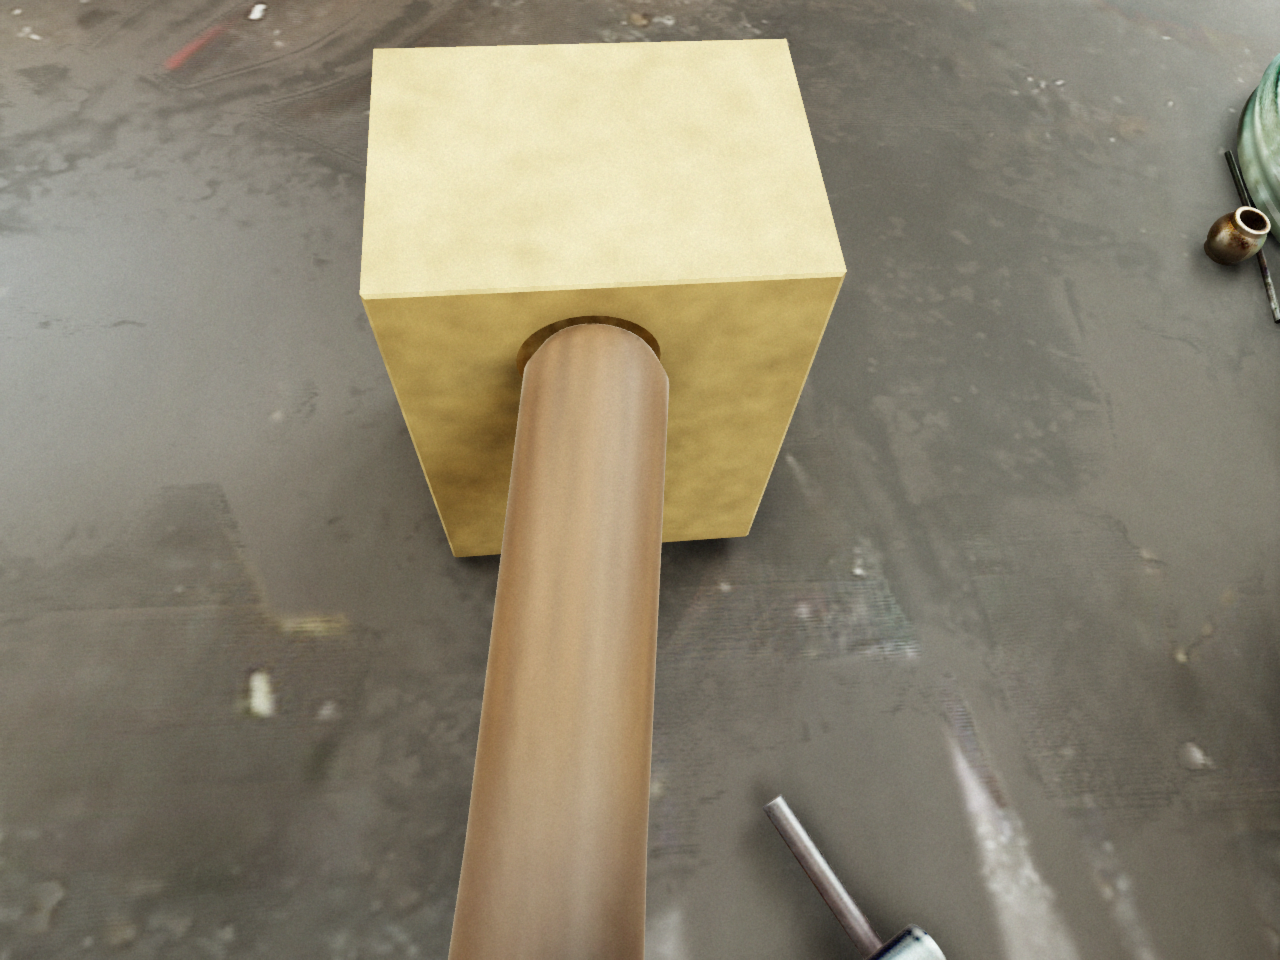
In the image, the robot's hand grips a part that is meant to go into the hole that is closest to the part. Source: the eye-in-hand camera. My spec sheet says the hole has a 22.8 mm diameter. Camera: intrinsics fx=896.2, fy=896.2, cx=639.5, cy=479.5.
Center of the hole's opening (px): x=588, y=360
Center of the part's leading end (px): x=598, y=356
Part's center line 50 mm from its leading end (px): x=570, y=676
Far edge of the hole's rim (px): x=592, y=399
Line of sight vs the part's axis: 53.8°
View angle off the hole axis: 55.1°
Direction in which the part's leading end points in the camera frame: [0.05, -0.88, 0.48]
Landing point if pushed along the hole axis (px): x=597, y=345
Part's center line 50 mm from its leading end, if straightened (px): x=628, y=677
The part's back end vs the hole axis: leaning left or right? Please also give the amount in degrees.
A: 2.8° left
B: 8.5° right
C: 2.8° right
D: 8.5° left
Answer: D
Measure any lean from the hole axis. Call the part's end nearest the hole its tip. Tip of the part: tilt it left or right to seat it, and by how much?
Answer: Left by 8.5°
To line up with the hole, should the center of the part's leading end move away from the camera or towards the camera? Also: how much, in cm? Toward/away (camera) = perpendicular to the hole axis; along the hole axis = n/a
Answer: Away, 0.39 cm
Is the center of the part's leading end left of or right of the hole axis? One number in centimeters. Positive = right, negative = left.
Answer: 0.16
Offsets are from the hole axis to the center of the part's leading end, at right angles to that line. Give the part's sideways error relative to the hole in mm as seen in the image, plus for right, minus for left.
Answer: +1.6 mm
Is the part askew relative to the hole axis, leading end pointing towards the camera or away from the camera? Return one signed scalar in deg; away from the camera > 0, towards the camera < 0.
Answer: 1.4
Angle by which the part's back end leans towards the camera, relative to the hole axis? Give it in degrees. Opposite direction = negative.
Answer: 1.4
